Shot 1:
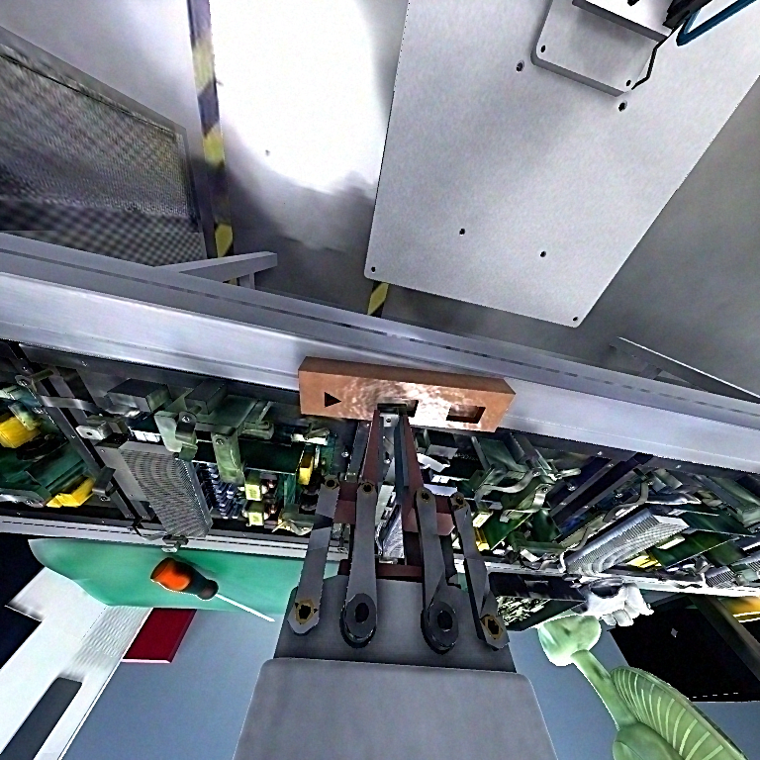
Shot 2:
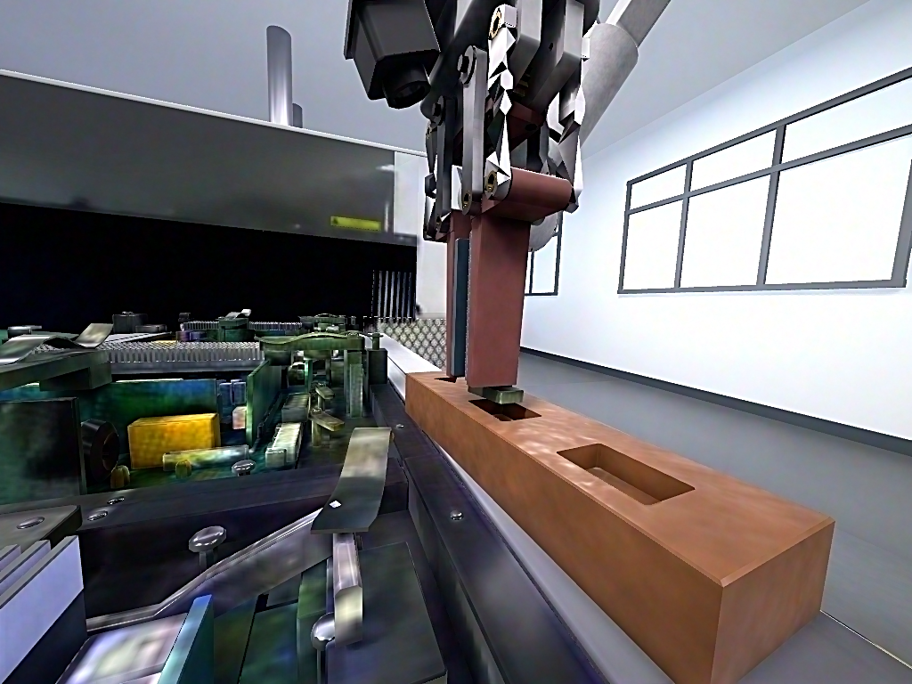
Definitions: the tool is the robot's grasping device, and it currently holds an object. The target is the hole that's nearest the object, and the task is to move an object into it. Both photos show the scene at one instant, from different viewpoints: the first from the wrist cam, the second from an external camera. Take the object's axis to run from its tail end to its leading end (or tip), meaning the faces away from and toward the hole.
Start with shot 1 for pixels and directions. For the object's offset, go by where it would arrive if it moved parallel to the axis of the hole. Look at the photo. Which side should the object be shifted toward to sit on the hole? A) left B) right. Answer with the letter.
B

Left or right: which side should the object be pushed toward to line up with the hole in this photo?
right

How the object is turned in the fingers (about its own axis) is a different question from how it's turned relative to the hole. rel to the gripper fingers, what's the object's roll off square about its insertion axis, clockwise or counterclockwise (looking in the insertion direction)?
counterclockwise

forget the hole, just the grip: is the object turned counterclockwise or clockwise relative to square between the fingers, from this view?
counterclockwise

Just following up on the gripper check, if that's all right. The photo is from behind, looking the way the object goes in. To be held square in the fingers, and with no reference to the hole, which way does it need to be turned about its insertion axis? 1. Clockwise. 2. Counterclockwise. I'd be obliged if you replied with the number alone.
1

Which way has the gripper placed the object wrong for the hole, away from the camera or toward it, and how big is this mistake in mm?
Toward the camera, 1 mm.

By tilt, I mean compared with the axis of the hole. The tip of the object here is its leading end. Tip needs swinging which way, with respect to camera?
Toward the camera.

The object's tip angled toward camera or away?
away

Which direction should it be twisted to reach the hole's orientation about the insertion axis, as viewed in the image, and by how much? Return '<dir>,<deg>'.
clockwise,7

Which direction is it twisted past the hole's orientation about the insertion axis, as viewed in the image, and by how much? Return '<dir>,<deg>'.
counterclockwise,7
